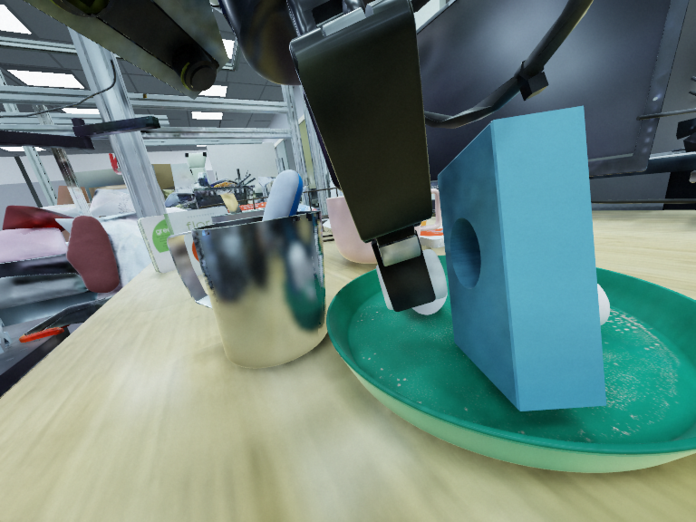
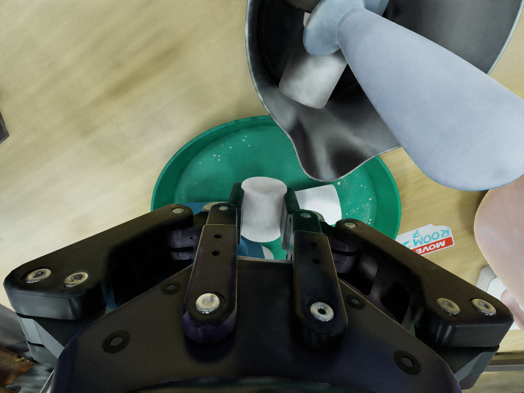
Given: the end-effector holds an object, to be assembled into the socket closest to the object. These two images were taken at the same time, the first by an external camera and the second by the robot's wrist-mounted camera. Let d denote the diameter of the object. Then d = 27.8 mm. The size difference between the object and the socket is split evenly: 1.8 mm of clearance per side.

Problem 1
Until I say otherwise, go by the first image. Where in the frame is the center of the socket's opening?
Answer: [463, 253]
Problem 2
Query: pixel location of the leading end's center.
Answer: [438, 272]
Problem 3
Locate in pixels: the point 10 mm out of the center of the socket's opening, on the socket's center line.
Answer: [440, 256]
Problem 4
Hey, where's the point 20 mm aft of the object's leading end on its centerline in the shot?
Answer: [403, 281]
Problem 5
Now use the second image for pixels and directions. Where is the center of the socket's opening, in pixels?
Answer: [221, 251]
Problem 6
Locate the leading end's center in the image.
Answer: [260, 230]
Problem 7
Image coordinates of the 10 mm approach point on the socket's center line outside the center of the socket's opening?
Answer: [221, 239]
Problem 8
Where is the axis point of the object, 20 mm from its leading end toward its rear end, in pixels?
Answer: [262, 202]
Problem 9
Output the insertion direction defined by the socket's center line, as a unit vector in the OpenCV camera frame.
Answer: [-0.08, 0.82, 0.56]
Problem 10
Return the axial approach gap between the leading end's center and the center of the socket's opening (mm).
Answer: 4.3
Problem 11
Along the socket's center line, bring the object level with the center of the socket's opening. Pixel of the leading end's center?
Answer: [259, 235]
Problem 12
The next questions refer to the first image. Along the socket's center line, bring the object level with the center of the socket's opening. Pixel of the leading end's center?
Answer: [446, 271]
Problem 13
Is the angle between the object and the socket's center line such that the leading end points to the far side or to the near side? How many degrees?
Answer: 3.0 degrees to the near side
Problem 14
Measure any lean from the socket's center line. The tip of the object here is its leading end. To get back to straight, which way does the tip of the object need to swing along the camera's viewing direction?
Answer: Away from the camera
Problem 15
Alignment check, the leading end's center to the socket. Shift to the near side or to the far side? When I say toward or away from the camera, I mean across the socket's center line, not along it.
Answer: Near side
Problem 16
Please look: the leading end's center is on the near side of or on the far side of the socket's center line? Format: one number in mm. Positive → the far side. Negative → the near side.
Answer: 25.9
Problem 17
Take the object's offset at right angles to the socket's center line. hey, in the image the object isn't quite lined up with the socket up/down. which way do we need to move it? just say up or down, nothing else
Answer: up
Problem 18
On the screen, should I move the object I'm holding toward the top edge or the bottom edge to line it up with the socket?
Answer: top
